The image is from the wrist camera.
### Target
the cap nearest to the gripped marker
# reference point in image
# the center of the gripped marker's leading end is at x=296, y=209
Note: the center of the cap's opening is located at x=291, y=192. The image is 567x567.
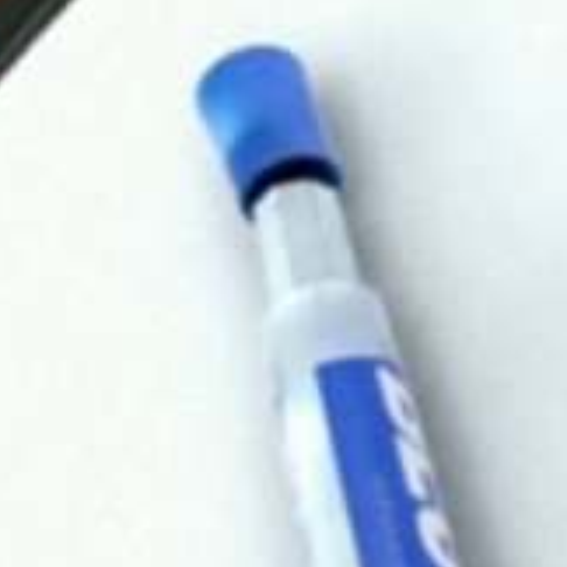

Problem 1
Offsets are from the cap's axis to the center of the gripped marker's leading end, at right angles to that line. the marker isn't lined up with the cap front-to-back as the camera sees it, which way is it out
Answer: back, away from the camera
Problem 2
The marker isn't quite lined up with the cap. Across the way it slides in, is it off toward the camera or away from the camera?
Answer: away
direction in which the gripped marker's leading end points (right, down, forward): [-0.21, -0.81, 0.54]
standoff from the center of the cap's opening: 2.1 mm
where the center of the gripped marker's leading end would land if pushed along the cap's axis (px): x=291, y=199
